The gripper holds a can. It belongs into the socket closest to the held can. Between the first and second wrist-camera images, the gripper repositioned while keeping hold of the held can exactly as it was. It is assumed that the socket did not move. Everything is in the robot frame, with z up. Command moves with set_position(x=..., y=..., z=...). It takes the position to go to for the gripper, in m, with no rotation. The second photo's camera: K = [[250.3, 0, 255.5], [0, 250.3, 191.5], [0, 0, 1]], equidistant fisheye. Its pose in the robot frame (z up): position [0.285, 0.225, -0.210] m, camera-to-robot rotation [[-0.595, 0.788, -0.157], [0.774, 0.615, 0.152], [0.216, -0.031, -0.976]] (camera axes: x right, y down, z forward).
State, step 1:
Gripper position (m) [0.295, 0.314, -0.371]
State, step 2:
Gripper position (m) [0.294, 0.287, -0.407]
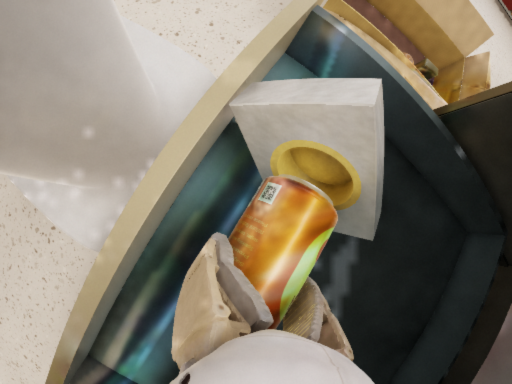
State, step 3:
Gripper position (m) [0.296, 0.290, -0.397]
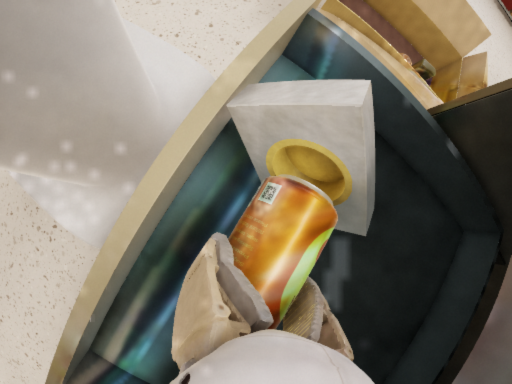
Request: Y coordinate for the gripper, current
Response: 0.290
